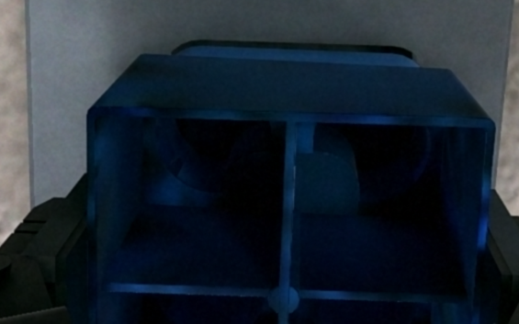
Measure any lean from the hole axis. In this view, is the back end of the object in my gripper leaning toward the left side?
Yes
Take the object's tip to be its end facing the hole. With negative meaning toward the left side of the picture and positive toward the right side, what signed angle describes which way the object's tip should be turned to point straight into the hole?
-3°
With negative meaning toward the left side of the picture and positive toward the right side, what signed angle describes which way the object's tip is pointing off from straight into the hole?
+3°
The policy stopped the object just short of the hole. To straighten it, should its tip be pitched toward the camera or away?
Its tip should be pitched toward the camera.
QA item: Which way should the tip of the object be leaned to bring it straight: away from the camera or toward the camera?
The tip should be leaned 3° toward the camera.
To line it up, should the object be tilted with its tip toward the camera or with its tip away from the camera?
Tilt it 3° with its tip toward the camera.
